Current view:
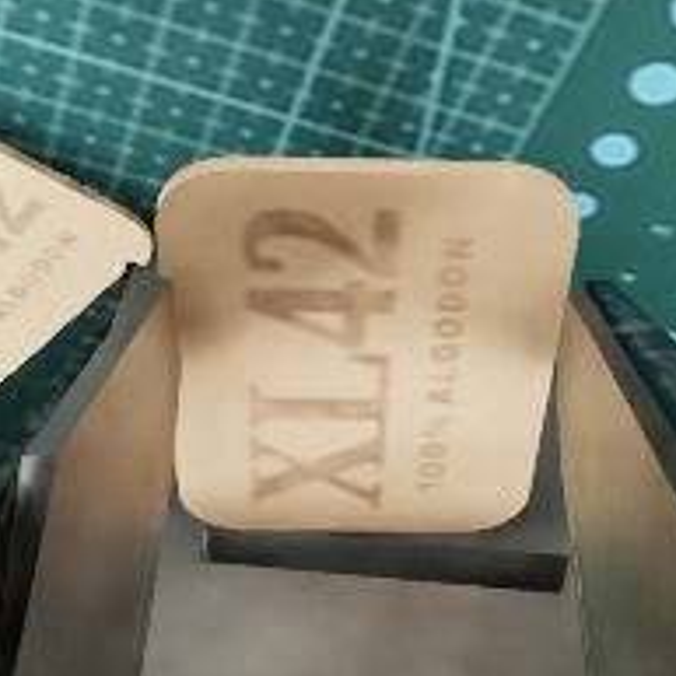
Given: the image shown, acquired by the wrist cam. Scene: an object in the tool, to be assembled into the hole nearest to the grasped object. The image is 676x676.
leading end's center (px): (353, 524)
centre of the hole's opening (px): (386, 558)
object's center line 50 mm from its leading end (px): (368, 233)
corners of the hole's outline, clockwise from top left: (206, 523), (569, 555), (570, 594), (198, 561)
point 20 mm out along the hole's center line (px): (393, 463)
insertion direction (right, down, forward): [-0.05, 0.72, 0.69]
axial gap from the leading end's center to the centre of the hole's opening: 1.3 mm
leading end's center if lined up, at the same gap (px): (386, 552)
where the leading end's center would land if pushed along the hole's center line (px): (352, 530)
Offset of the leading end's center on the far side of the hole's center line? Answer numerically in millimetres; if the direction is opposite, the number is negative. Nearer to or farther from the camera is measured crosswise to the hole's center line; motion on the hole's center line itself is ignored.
3.5
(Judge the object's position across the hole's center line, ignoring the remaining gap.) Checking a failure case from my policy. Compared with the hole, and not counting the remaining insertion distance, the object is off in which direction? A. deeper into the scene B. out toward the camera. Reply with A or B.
A
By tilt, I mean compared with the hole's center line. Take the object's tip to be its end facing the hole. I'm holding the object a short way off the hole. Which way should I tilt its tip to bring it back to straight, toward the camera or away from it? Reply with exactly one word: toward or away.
away
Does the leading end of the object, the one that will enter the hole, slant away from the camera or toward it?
toward
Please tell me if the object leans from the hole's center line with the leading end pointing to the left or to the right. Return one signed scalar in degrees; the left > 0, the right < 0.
0
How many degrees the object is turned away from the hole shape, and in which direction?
5° counterclockwise
